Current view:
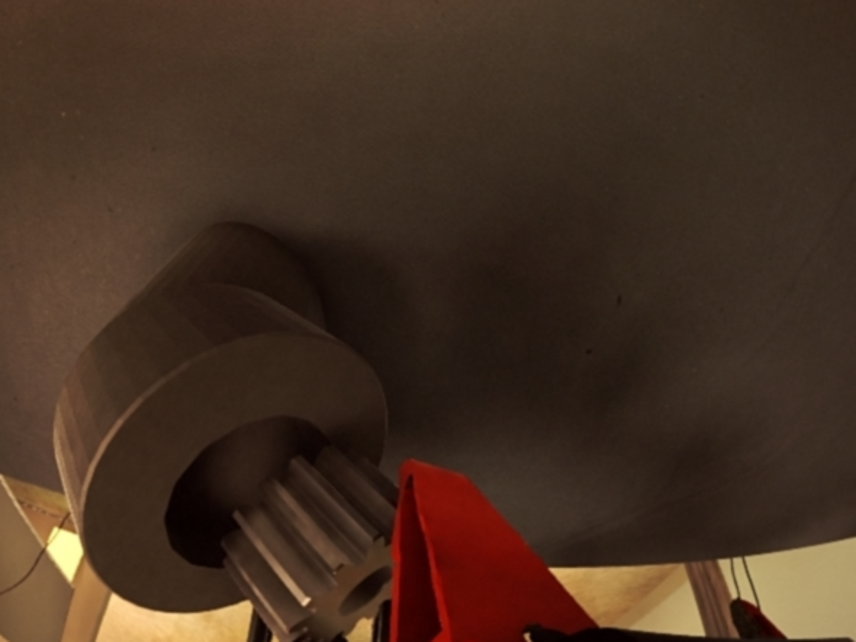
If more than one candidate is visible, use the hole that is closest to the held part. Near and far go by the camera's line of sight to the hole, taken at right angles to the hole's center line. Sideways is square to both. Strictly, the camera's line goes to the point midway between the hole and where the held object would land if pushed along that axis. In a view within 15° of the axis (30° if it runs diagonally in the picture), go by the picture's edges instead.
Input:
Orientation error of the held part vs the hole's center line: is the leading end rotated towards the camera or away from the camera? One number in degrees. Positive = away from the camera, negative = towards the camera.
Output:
-4
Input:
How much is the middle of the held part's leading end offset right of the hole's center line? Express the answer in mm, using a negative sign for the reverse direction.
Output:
5
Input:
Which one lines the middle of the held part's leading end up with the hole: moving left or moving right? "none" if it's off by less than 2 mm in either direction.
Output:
left
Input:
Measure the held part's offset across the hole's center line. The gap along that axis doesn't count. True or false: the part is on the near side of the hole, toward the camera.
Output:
False
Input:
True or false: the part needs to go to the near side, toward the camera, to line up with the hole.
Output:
True
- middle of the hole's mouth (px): (255, 499)
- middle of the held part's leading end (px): (298, 516)
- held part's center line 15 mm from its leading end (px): (337, 559)
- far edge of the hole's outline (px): (291, 538)
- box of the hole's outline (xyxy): [165, 415, 332, 568]
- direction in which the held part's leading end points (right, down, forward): [-0.61, -0.48, 0.63]
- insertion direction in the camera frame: [-0.60, -0.42, 0.68]
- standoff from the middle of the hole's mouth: 3 mm
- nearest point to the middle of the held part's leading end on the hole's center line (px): (262, 508)
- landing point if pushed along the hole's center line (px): (291, 508)
